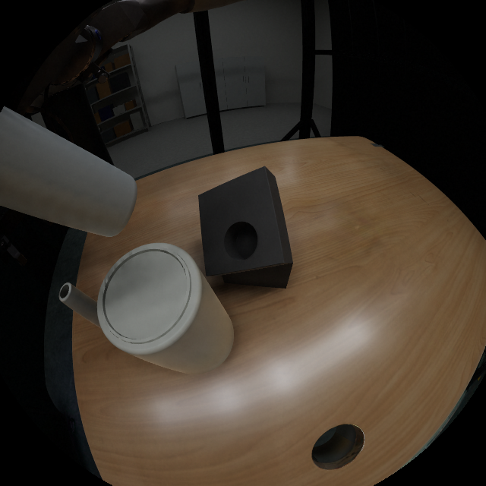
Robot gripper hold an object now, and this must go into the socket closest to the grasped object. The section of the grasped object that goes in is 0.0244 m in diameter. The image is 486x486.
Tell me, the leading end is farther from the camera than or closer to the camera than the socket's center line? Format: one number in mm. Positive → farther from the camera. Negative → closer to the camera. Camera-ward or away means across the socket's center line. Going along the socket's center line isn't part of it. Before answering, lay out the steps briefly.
Leading end at (119, 206), socket at (240, 240)
Gap along the axis ≈ 97.2 mm
Pushed straight in, it lands at (246, 236)
Its miss has a component of 5.1 px closer to the camera
Scale that way ≈ 1.13 px/mm
Offset = 5.1 / 1.13 = 4.5 mm
So: -4.5
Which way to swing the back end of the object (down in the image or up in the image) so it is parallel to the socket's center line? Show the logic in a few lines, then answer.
Leading end at (119, 206)
20 mm back along its center line: (74, 188)
If it were straight, that would be at (70, 195)
The difference has a component of 7.8 px up in the image
At about 3.1 px/mm, that's 7.8 / 3.1 = 2.5 mm
Its back end leans asin(2.5 / 20) = 7° that way, so its leading end points down in the image
So: Down
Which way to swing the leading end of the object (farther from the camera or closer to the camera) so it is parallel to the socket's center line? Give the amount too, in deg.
Closer, 8°
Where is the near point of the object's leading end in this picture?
(135, 209)
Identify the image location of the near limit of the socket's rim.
(257, 244)
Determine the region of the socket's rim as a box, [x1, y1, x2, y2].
[224, 221, 257, 260]
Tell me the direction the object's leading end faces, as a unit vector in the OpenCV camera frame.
[0.35, 0.18, 0.92]
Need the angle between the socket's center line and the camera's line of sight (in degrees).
32°
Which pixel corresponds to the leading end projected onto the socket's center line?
(113, 216)
